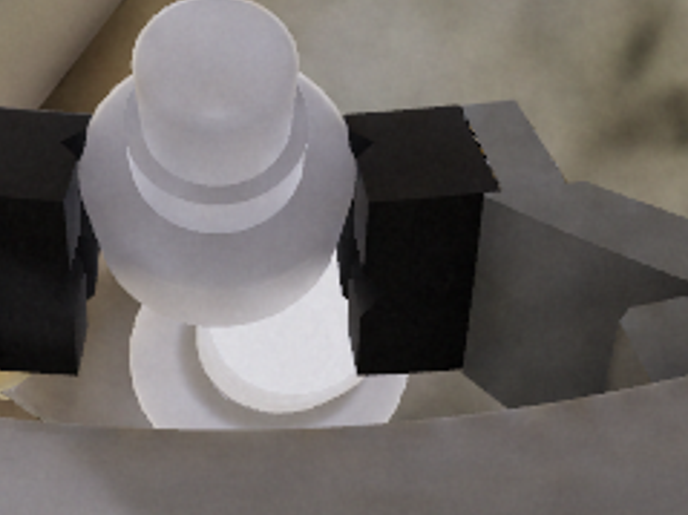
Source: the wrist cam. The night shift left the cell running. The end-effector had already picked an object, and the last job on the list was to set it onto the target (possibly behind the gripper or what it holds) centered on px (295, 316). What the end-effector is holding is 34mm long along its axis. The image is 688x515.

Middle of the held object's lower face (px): [218, 216]
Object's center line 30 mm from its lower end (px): [215, 82]
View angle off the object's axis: 18.1°

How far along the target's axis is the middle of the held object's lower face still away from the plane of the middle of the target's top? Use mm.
Unclear from nearly end-on: probably 0 to 10 mm. A look from the side would help.
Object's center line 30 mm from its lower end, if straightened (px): [218, 127]
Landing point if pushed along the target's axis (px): [218, 222]
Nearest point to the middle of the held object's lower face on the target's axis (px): [297, 313]

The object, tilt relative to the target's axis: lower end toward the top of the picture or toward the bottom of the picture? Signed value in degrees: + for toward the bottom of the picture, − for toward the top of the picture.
6.4

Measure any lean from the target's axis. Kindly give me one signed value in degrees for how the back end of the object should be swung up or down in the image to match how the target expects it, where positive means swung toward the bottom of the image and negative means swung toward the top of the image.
+6.4°

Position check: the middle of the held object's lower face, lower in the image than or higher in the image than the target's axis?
Higher

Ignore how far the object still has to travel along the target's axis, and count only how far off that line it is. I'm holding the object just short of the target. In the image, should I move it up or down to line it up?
down

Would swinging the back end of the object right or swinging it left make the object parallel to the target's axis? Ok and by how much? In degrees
Right, 0.4°
